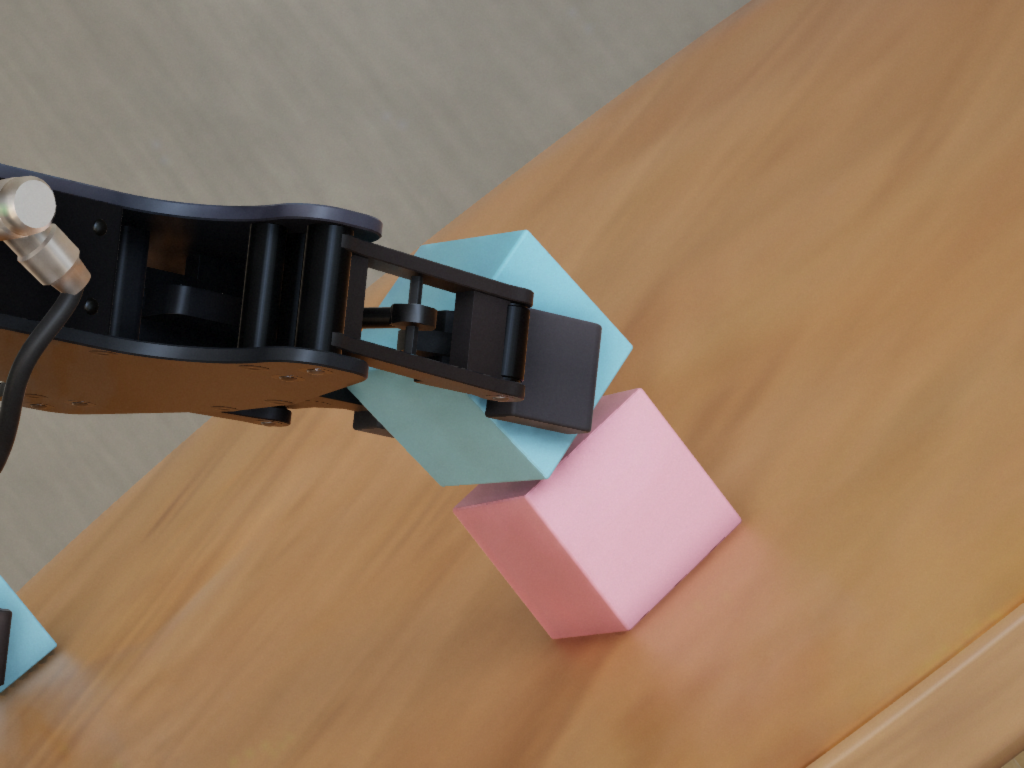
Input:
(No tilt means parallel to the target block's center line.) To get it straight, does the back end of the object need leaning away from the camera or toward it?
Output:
Away from the camera
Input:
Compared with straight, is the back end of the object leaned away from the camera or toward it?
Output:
Toward the camera
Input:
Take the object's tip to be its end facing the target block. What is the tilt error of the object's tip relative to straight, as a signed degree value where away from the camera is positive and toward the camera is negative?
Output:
+14°
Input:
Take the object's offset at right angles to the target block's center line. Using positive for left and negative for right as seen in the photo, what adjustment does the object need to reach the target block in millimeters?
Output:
+2.2 mm
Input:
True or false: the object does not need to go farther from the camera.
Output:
False
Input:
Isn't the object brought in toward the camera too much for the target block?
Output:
Yes
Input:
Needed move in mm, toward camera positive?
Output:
-6.6 mm
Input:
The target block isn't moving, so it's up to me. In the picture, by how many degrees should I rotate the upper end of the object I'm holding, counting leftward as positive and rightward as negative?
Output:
-5°
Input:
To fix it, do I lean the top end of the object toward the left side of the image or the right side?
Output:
Right side
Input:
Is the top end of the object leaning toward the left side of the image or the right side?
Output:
Left side
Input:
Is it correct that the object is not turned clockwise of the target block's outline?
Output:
Yes
